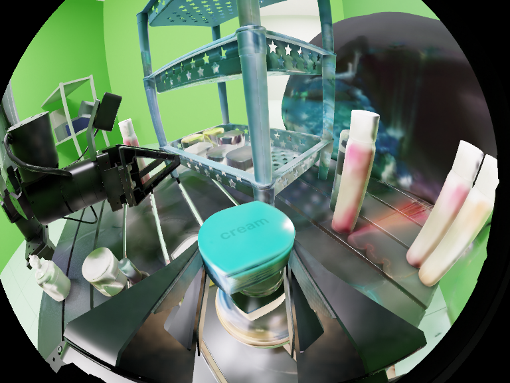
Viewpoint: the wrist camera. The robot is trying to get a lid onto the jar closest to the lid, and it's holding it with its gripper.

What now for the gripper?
Tilt the lid's rear end 6° to the left and 7° nearer to the camera, pivoting on its lower end. Shift the lid 4 mm to the right and 3 mm further from the camera. Then push it straight on.
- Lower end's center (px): (246, 249)
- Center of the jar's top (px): (256, 267)
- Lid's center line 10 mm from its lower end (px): (246, 235)
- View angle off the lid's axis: 45°
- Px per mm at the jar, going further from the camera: 1.3
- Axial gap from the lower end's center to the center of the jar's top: 25 mm
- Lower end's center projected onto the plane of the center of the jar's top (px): (250, 271)
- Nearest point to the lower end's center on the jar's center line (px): (253, 244)
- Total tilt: 9°
